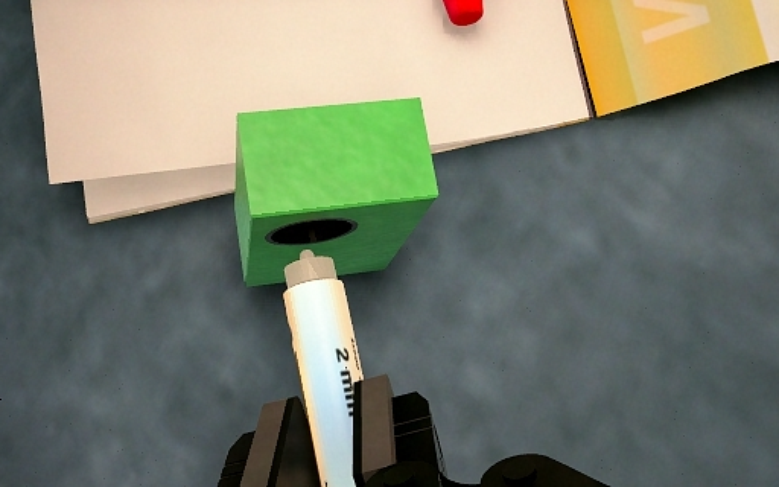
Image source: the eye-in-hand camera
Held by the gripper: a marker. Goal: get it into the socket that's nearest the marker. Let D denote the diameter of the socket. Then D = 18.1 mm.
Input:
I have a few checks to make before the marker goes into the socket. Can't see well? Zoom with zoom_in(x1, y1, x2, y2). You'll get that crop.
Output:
zoom_in(140, 157, 470, 487)
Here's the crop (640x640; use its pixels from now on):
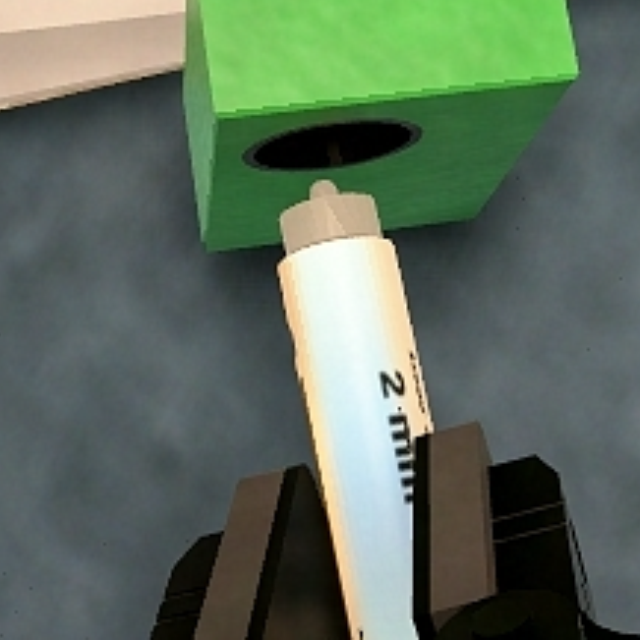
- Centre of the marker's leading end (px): [321, 180]
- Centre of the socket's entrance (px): [333, 146]
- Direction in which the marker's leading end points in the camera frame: [-0.21, -0.93, 0.29]
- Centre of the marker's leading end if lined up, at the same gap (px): [337, 177]
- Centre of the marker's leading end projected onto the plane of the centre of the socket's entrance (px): [316, 149]
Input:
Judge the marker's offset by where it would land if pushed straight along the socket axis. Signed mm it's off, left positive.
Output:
1.9 mm
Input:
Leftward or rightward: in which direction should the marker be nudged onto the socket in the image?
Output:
Rightward
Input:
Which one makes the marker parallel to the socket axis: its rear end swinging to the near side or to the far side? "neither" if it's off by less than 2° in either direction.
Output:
Far side
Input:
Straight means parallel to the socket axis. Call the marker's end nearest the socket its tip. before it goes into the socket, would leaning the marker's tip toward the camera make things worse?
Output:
no
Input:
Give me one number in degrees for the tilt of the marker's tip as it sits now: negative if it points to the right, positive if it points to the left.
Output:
+3°
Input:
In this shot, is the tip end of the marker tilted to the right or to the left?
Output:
It's tilted to the left.
